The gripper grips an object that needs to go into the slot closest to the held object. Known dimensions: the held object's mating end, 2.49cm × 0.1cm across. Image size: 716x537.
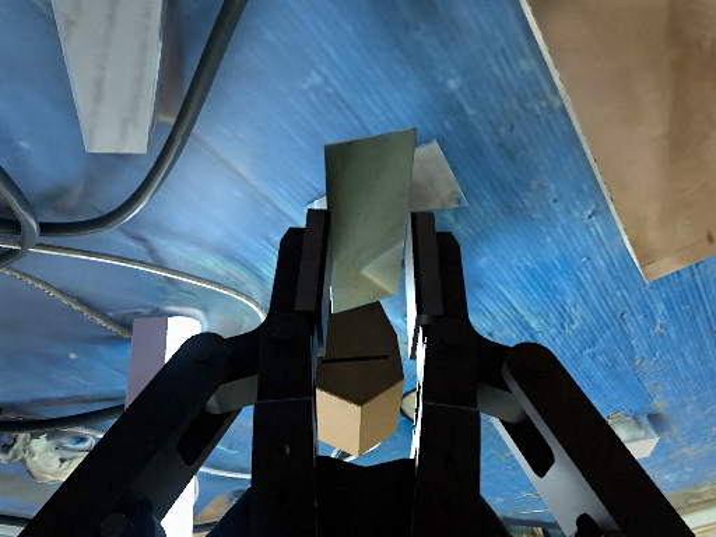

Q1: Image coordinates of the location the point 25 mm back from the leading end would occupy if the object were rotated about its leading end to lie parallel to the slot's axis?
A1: (367, 255)
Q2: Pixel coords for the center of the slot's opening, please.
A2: (355, 359)
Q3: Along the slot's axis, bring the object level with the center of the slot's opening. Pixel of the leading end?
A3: (362, 353)
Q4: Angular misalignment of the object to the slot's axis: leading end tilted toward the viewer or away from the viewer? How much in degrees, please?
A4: 0.0 deg
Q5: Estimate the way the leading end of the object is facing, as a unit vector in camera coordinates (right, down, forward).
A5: [-0.01, 0.66, 0.75]
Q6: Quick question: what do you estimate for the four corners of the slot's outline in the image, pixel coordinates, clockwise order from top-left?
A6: (322, 359), (388, 354), (388, 358), (322, 363)
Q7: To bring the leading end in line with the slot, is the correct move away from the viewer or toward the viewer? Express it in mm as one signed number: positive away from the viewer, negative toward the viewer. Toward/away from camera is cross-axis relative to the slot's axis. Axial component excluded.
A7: -2.5
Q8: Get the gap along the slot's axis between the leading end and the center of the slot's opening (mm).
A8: 31.5 mm
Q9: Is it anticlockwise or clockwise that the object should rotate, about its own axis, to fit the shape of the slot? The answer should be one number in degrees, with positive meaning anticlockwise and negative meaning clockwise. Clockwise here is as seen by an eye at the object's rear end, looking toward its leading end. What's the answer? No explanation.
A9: -13.8
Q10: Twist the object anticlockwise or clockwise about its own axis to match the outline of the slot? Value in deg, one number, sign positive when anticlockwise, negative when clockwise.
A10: -13.8
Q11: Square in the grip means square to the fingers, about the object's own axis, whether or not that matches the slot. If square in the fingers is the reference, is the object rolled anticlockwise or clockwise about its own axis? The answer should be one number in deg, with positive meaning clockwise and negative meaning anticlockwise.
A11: -21.0
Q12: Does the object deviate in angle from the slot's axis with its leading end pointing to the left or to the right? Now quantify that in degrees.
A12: Right, 0.4 deg
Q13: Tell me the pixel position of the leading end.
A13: (365, 304)
